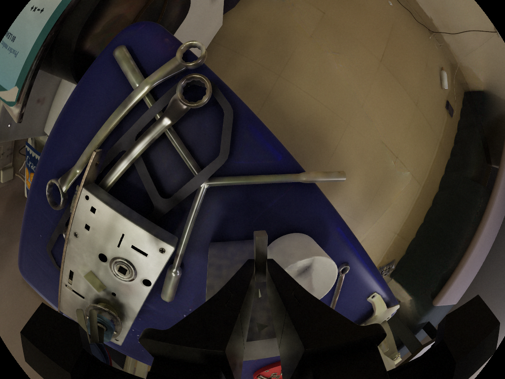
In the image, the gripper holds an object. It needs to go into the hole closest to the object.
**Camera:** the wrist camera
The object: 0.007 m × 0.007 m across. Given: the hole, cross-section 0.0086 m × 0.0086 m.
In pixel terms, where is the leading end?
x=260, y=278
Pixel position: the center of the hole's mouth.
x=253, y=293
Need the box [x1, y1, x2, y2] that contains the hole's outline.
[246, 288, 261, 298]
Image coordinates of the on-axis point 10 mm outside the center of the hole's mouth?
x=253, y=283
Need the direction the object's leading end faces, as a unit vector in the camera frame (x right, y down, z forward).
[0.02, 0.97, 0.23]
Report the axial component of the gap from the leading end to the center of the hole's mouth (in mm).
13.8 mm
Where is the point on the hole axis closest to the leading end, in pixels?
x=253, y=279
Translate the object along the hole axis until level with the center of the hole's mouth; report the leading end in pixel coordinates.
x=260, y=293
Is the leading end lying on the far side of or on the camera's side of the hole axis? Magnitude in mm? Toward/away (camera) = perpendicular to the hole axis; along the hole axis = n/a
Far side, 0.1 mm
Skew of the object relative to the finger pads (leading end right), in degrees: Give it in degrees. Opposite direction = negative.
0
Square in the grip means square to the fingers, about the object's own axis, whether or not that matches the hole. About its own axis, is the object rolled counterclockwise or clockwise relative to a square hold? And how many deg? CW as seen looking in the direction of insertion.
Can't tell exactly from this view: somewhere between 9° clockwise and 23° counterclockwise. I'd look again from closer, or from another side.
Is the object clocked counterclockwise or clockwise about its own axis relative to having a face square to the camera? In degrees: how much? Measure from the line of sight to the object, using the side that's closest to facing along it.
Hard to tell from this view: probably between 15° clockwise and 17° counterclockwise. A closer look or another angle would help.
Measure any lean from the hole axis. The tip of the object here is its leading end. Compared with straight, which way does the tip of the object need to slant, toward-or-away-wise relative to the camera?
Away from the camera
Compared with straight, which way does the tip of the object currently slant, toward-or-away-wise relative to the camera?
Toward the camera
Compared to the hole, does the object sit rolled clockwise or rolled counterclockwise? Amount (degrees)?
Unclear from this view: probably between 17° clockwise and 15° counterclockwise. A closer look or another angle would help.
